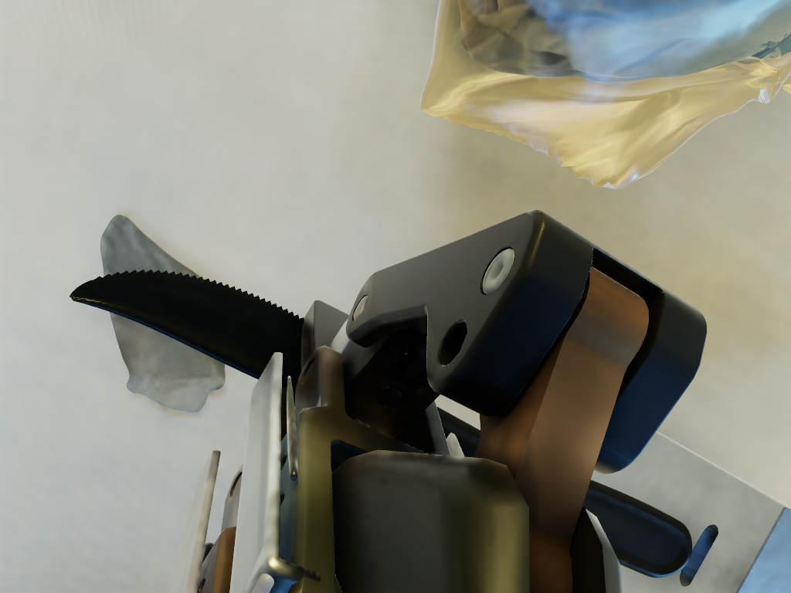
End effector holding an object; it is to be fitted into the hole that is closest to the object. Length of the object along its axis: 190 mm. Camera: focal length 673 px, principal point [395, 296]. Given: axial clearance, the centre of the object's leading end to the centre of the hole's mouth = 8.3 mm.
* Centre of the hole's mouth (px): [698, 554]
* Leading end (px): [686, 559]
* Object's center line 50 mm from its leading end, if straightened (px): [558, 498]
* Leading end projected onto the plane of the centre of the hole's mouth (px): [706, 568]

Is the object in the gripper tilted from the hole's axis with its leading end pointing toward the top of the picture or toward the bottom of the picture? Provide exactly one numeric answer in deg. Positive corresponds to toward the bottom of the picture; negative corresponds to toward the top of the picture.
1

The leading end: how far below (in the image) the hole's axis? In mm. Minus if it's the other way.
2.7

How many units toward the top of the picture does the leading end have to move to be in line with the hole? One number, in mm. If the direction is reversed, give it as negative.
2.7

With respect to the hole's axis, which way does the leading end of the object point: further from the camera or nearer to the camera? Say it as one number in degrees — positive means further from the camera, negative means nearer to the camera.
-1

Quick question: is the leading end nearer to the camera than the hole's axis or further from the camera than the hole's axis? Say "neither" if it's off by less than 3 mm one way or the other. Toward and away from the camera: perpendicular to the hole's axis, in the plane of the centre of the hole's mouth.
Nearer

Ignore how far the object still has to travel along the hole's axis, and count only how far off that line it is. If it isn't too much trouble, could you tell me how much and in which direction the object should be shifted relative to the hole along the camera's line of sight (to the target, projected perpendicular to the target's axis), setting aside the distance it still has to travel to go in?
4.9 mm away from the camera
